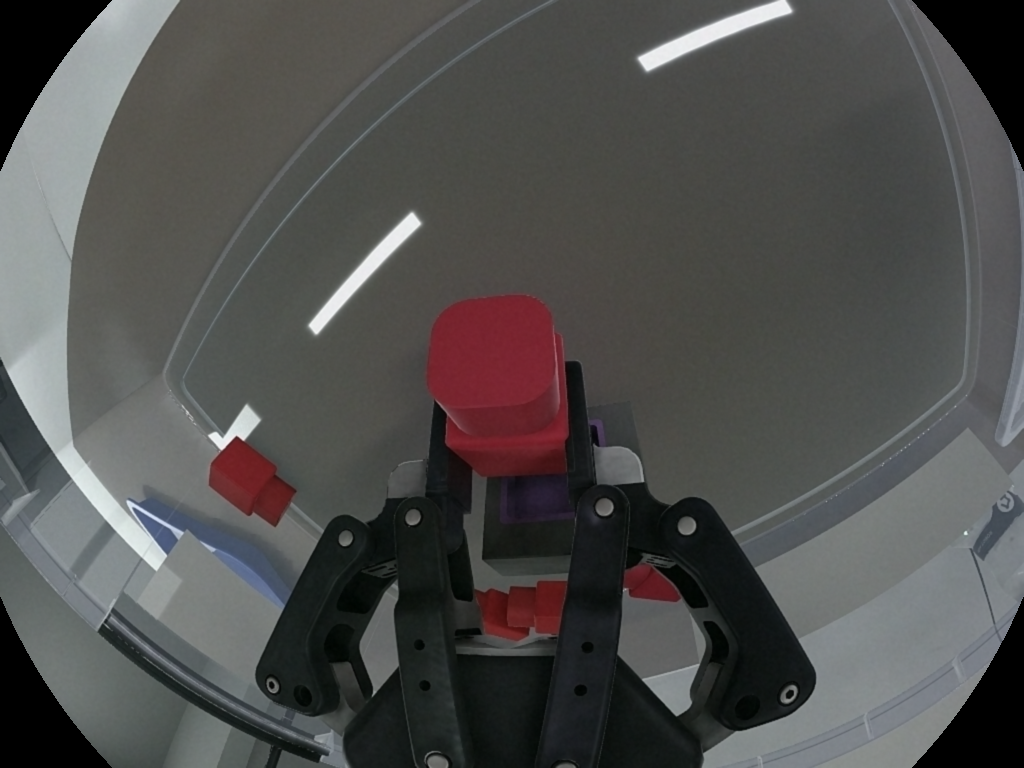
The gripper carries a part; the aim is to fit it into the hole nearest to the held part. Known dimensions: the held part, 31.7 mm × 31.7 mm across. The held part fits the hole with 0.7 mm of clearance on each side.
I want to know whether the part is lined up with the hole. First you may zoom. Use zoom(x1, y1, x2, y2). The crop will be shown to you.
zoom(360, 210, 780, 630)
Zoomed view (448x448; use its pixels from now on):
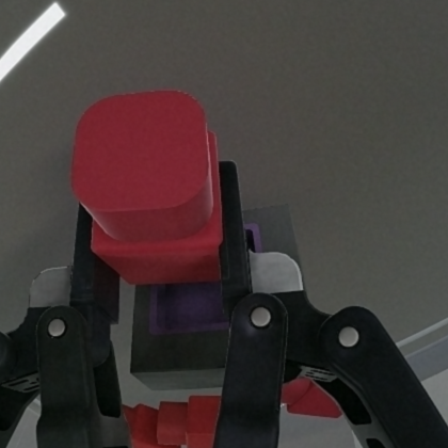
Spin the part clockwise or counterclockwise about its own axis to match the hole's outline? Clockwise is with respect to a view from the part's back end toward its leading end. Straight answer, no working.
counterclockwise
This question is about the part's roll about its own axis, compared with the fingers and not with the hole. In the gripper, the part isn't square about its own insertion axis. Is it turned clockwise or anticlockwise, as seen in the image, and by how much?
clockwise, 2°
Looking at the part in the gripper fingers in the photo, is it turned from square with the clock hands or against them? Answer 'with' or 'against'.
with
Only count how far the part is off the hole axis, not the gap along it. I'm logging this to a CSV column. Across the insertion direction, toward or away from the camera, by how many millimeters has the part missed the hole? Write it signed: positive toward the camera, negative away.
-14
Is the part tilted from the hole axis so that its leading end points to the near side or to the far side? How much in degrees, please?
16° to the far side
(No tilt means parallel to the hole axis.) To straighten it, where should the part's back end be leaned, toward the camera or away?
It should be leaned away from the camera.
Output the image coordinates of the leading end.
[174, 236]
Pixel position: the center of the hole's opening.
[206, 276]
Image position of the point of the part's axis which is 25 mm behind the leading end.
[162, 207]
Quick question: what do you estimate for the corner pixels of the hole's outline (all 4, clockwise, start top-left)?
[158, 240], [252, 228], [263, 317], [156, 328]
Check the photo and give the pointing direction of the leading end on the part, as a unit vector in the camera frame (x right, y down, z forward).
[0.16, 0.43, 0.89]
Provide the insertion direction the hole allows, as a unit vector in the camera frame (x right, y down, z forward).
[0.24, 0.64, 0.73]
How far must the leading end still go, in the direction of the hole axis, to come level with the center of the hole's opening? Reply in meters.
0.008 m
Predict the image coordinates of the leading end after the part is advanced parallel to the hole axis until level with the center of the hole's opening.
[179, 249]
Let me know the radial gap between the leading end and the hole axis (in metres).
0.015
